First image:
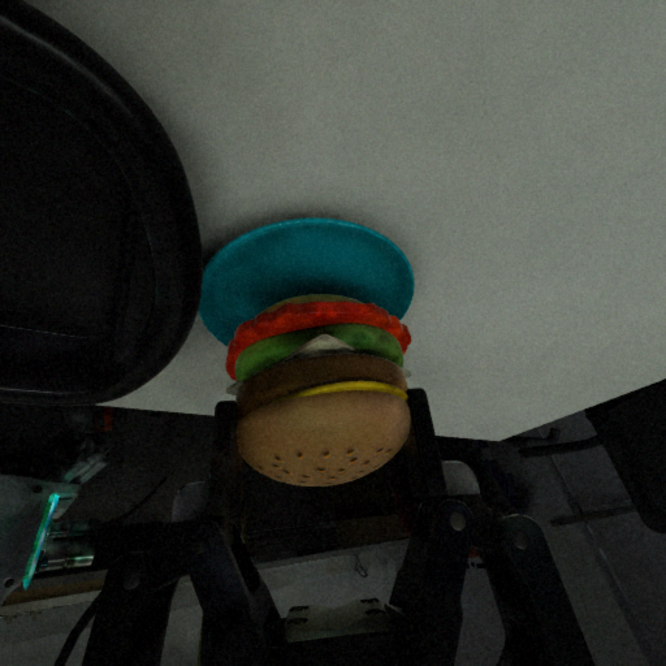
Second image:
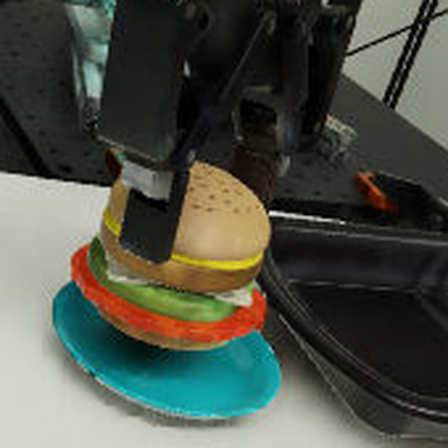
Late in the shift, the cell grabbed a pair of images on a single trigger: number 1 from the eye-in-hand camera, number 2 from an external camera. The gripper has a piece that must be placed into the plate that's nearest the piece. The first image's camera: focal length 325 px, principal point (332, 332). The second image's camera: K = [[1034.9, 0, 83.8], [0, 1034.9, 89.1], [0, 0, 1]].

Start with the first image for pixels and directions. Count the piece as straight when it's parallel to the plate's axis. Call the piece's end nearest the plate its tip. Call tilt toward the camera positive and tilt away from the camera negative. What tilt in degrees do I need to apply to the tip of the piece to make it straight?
-5°
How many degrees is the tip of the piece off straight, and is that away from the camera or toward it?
5°, toward the camera
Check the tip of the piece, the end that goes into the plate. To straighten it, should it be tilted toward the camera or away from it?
Away from it
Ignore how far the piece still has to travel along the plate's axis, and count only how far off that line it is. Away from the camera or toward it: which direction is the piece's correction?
Toward the camera.
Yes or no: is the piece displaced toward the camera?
No
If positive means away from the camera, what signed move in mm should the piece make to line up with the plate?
-6.3 mm
